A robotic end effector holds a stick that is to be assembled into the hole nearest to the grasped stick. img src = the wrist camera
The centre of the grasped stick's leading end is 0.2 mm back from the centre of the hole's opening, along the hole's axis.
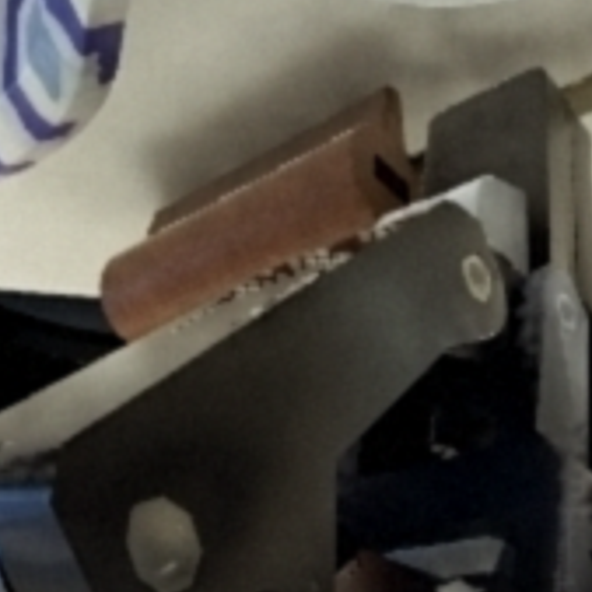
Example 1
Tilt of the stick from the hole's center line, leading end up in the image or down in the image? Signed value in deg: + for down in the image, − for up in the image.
-1

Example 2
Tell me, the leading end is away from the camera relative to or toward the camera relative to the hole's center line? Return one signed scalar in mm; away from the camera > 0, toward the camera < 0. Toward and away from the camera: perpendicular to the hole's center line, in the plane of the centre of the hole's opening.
8.8

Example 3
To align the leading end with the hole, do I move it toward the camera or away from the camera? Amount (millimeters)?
Toward, 8.8 mm

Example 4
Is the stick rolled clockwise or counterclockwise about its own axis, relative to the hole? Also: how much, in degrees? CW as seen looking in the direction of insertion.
Hard to tell from this view: somewhere between 57° clockwise and 12° clockwise. A closer look or another angle would help.

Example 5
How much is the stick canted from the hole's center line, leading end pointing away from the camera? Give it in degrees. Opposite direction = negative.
1

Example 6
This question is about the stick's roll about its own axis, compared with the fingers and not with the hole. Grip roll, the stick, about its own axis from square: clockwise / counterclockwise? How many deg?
Unclear from this view: probably between 36° clockwise and 9° counterclockwise. I'd look again from closer, or from another side.

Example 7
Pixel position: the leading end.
(416, 170)

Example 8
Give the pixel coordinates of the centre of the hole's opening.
(391, 180)

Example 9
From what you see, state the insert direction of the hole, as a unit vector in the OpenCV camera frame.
[-0.81, 0.43, 0.40]
